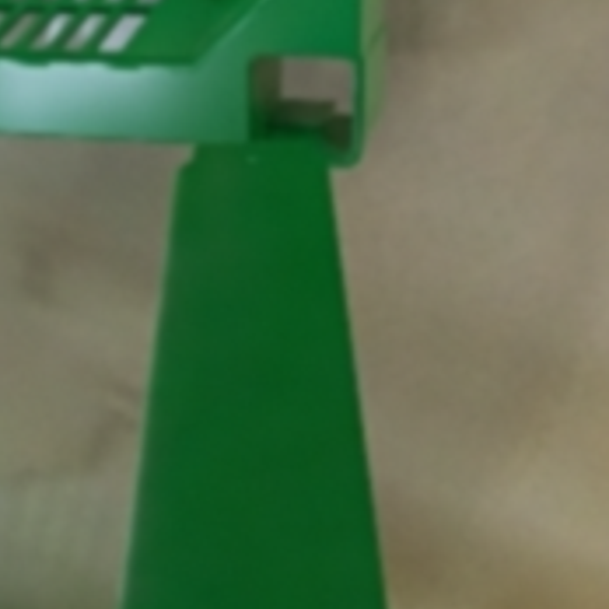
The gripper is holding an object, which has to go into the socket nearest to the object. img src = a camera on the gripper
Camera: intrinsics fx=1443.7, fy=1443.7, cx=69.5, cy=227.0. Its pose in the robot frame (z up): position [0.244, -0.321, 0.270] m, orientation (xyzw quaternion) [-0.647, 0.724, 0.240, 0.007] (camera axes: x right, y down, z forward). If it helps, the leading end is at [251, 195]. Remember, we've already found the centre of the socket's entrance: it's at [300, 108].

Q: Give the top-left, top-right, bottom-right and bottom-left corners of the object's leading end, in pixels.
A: [191, 142], [310, 139], [310, 247], [194, 249]
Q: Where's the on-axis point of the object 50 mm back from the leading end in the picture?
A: [250, 381]
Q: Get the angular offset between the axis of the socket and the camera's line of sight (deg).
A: 18°
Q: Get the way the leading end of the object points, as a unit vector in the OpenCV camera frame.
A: [0.11, -0.40, 0.91]
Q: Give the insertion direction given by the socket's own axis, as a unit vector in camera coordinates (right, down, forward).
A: [0.32, -0.34, 0.88]
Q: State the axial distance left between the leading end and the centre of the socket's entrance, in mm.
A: 35 mm
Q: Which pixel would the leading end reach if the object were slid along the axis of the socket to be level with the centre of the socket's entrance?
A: [299, 123]
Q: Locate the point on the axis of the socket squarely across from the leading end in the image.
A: [253, 178]
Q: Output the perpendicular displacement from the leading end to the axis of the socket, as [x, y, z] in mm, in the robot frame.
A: [2.4, -0.6, 0.0]
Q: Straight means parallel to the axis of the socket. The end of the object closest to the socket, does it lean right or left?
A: It leans left.
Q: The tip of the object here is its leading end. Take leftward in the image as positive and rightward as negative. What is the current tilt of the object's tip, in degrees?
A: 12°
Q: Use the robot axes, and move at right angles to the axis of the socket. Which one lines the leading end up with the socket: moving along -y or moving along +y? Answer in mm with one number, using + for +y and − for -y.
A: -1
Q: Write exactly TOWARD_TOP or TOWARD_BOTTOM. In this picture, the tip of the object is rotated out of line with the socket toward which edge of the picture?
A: TOWARD_TOP
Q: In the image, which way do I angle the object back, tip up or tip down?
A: Tip down
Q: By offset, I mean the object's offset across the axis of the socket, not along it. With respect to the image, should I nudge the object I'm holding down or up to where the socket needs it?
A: up
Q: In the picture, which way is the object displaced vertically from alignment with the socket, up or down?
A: Down
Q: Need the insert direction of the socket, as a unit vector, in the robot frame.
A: [0.00, 0.00, -1.00]
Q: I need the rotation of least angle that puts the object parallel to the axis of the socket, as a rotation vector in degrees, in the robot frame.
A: [-11, 5, 0]
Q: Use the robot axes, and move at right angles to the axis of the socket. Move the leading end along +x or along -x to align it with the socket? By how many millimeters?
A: +x, 2 mm
